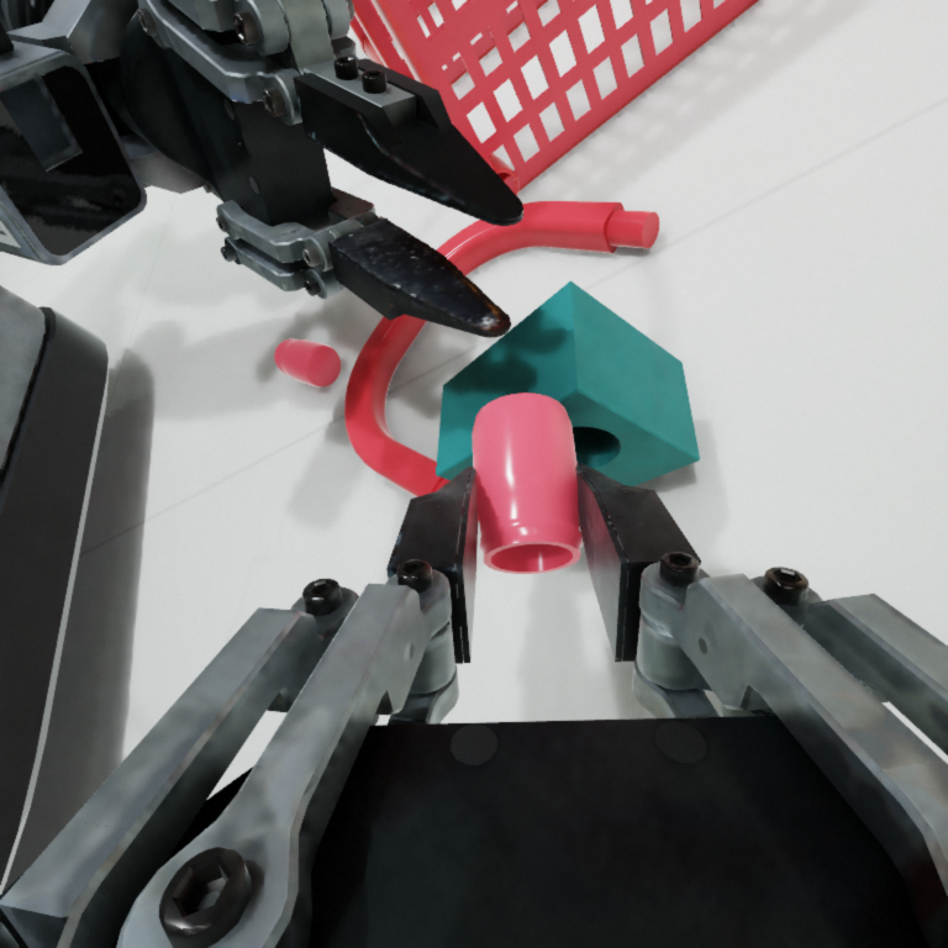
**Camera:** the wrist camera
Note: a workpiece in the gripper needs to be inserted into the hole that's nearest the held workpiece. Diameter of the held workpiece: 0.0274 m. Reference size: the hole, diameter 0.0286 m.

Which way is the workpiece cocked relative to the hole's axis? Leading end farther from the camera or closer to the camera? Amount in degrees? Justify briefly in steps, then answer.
Leading end at [520, 417]
30 mm back along its center line: [528, 513]
If it were straight, that would be at [520, 515]
The difference has a component of 0.9 px closer to the camera
At about 1.54 px/mm, that's 0.9 / 1.54 = 0.6 mm
Its rear end leans asin(0.6 / 30) = 1° that way, so its leading end points farther from the camera
Answer: farther, 1°
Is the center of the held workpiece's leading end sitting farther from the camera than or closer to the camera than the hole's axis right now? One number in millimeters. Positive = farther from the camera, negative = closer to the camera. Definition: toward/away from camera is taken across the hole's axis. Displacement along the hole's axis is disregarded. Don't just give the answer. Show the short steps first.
Leading end at [520, 417], hole at [574, 450]
Gap along the axis ≈ 1.7 mm
Pushed straight in, it lands at [520, 412]
Its miss has a component of 40.7 px closer to the camera
Scale that way ≈ 1.75 px/mm
Offset = 40.7 / 1.75 = 23.3 mm
Answer: -23.3
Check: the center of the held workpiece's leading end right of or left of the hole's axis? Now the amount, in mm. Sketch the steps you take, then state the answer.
Leading end at [520, 417], hole at [574, 450]
Gap along the axis ≈ 1.7 mm
Pushed straight in, it lands at [520, 412]
Its miss has a component of 52.5 px left
Scale that way ≈ 3.35 px/mm
Offset = 52.5 / 3.35 = 15.7 mm
Answer: left, 15.7 mm
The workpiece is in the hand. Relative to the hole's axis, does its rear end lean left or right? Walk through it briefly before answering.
Leading end at [520, 417]
30 mm back along its center line: [528, 513]
If it were straight, that would be at [520, 515]
The difference has a component of 7.5 px right
At about 3.93 px/mm, that's 7.5 / 3.93 = 1.9 mm
Its rear end leans asin(1.9 / 30) = 4° that way, so its leading end points left
Answer: right
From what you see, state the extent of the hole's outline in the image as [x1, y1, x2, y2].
[529, 426, 621, 471]
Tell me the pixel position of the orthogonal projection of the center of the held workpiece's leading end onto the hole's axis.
[574, 455]
